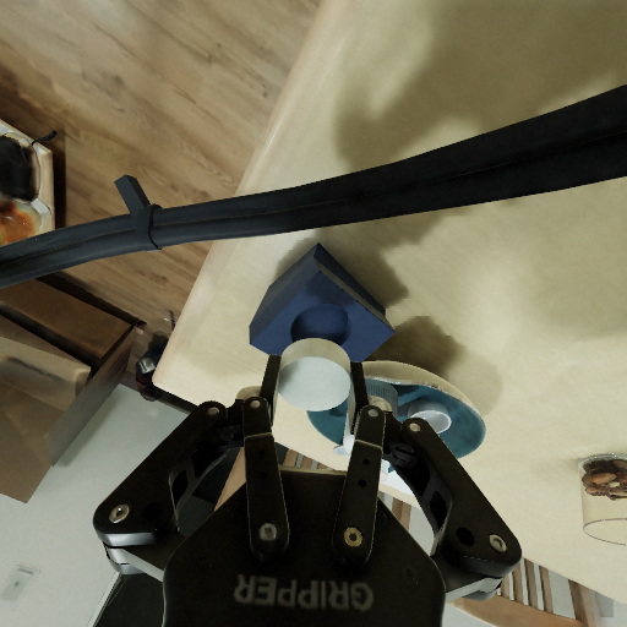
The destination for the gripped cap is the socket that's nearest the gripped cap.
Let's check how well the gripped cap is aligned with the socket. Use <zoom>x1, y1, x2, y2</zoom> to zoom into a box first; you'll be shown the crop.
<zoom>200, 260, 390, 450</zoom>
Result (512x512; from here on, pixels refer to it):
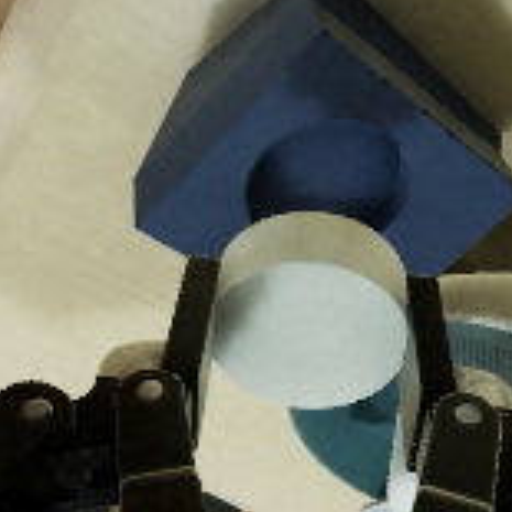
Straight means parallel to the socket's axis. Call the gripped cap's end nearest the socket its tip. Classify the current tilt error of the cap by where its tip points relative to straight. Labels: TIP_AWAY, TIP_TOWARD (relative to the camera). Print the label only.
TIP_AWAY
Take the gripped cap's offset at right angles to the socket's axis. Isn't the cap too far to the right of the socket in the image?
No
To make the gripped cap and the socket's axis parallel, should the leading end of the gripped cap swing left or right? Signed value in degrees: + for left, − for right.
+12
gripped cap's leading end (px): (310, 287)
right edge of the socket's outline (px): (409, 165)
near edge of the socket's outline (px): (308, 123)
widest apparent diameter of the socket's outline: 169 px
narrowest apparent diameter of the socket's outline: 133 px
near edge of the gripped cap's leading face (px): (286, 212)
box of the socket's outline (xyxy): [244, 118, 410, 256]
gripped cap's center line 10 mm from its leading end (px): (309, 318)
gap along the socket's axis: 36 mm
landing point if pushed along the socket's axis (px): (285, 196)
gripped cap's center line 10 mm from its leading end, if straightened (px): (319, 318)
